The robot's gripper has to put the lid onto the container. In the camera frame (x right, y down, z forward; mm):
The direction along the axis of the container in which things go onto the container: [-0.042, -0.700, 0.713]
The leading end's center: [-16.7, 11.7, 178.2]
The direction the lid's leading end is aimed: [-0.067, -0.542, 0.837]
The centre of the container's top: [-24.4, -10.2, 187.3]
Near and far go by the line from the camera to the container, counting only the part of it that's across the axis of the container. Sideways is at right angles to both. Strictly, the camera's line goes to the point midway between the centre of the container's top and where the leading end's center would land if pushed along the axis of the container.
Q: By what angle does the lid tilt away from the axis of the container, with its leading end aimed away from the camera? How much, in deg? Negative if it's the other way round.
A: 12
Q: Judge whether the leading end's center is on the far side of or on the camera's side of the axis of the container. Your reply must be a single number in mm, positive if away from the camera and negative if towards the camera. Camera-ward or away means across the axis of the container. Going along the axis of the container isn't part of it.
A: 8.4
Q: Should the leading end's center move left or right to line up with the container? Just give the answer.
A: left
